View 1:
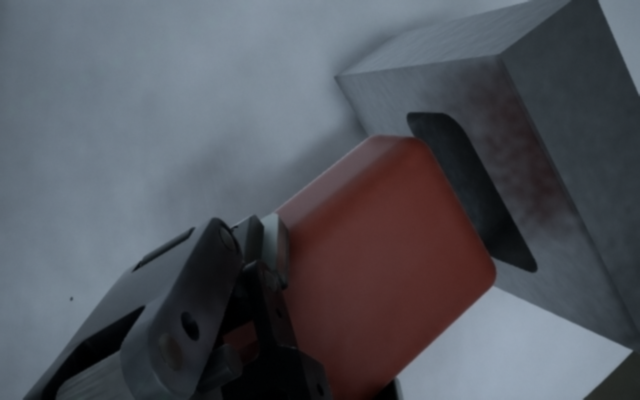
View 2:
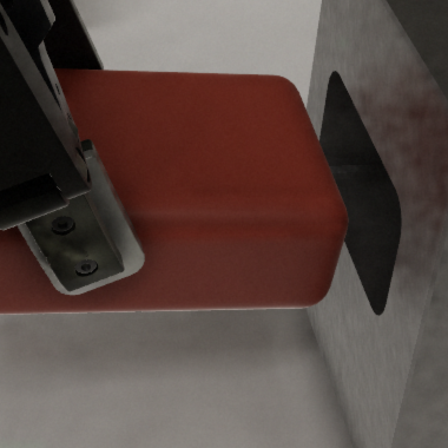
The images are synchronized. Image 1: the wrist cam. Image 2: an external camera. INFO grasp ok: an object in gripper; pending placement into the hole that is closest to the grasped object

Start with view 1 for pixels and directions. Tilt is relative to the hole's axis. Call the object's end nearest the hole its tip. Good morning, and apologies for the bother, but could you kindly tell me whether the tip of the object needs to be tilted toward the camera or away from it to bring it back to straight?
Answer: Toward
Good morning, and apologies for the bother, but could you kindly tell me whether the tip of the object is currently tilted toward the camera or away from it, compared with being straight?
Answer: Away
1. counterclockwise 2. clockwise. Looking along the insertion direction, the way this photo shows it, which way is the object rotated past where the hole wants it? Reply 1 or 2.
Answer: 2
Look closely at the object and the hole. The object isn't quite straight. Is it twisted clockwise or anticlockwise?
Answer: clockwise
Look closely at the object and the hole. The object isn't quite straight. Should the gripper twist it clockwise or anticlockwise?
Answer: anticlockwise
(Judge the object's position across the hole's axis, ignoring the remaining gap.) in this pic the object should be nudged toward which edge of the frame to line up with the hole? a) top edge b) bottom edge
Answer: b
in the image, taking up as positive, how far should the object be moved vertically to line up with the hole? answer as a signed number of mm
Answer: -4 mm
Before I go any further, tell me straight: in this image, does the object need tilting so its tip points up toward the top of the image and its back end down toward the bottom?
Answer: No
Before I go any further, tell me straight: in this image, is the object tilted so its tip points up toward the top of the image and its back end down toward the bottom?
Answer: Yes
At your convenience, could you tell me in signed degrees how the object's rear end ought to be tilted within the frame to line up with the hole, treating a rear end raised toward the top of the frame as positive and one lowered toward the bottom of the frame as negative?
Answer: +2°
